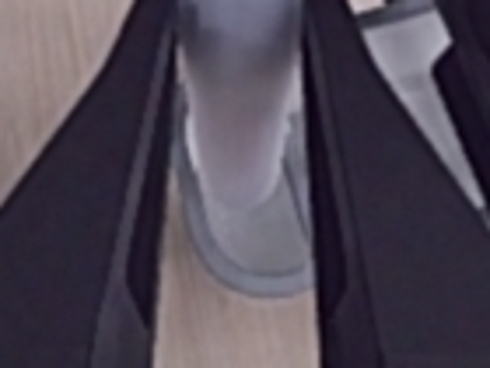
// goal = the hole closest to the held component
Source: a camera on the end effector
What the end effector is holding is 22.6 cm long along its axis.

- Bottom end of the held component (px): [238, 170]
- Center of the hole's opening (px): [239, 170]
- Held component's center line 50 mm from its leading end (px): [239, 120]
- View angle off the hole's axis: 9 degrees
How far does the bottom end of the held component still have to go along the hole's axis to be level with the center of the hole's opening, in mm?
Can't tell exactly when looking along the axis: roughly 0 to 17 mm. A look from the side would help.
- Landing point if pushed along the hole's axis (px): [239, 175]
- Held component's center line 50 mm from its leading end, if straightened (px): [236, 138]
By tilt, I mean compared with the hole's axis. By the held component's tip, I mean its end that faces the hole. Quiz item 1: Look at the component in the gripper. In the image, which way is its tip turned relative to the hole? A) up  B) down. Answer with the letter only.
B
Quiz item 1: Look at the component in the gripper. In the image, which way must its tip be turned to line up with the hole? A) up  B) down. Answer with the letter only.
A
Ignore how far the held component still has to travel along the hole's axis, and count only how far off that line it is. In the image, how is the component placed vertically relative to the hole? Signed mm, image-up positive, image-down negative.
-1.8 mm
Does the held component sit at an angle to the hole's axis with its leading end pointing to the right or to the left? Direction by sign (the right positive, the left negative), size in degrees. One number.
-1
